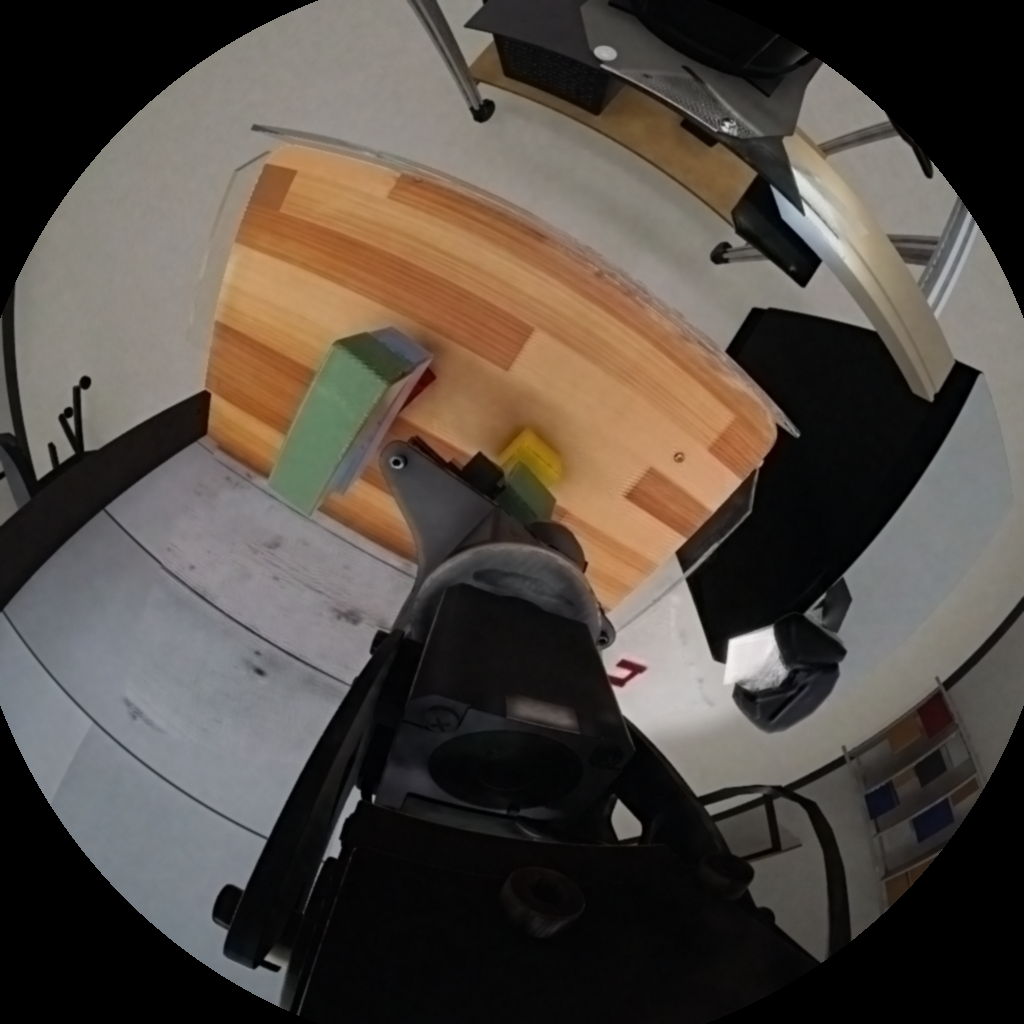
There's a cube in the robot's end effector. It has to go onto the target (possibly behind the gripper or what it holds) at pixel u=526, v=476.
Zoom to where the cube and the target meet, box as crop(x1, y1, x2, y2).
crop(460, 420, 610, 570)
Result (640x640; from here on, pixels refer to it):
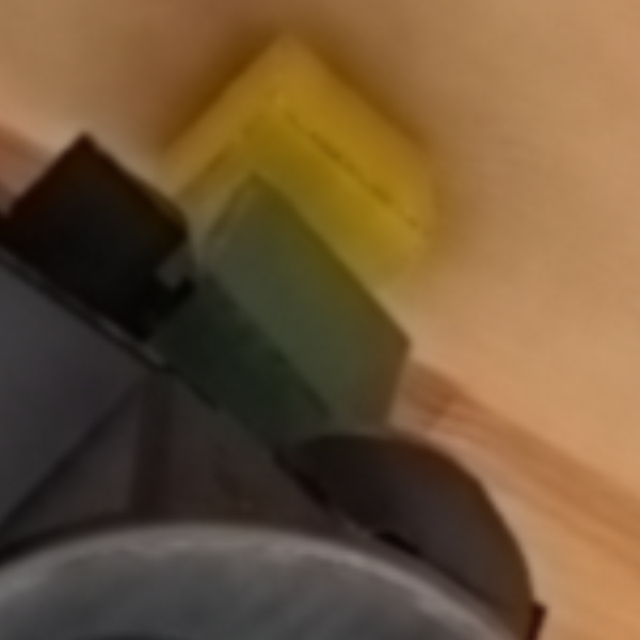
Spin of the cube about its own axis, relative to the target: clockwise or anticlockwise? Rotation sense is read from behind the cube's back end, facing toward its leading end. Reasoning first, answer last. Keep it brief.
Across its leading end, its midline runs from (166, 230) to (325, 406)
Matched to the target, that would run from (159, 236) to (333, 401)
So it's rolled about 5° clockwise
Final answer: clockwise
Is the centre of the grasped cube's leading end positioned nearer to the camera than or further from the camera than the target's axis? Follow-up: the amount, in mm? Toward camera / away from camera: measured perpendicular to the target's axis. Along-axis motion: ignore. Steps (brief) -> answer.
Leading end at (247, 320), target at (282, 240)
Gap along the axis ≈ 29.4 mm
Pushed straight on, it lands at (265, 209)
Its miss has a component of 28.0 px nearer to the camera
Scale that way ≈ 6.63 px/mm
Offset = 28.0 / 6.63 = 4.2 mm
Final answer: nearer, 4.2 mm
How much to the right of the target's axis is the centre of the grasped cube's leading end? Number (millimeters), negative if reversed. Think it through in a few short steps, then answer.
Leading end at (247, 320), target at (282, 240)
Gap along the axis ≈ 29.4 mm
Pushed straight on, it lands at (265, 209)
Its miss has a component of 20.9 px to the left
Scale that way ≈ 7.46 px/mm
Offset = 20.9 / 7.46 = 2.8 mm
Final answer: -2.8
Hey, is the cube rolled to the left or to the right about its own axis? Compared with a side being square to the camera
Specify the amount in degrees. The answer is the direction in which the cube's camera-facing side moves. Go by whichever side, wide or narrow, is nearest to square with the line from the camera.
right, 24°
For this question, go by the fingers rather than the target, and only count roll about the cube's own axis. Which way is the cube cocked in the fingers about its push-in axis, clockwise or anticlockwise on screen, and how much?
clockwise, 5°
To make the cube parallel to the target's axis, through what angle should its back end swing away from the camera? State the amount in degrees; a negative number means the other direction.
2
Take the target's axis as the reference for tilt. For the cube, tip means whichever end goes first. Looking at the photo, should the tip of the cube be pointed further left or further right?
It should be pointed further left.
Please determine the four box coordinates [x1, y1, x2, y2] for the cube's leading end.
[80, 158, 420, 466]
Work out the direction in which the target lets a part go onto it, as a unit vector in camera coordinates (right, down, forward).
[0.10, -0.54, 0.84]
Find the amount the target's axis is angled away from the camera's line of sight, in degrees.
28°
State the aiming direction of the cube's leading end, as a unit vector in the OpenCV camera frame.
[0.24, -0.49, 0.84]
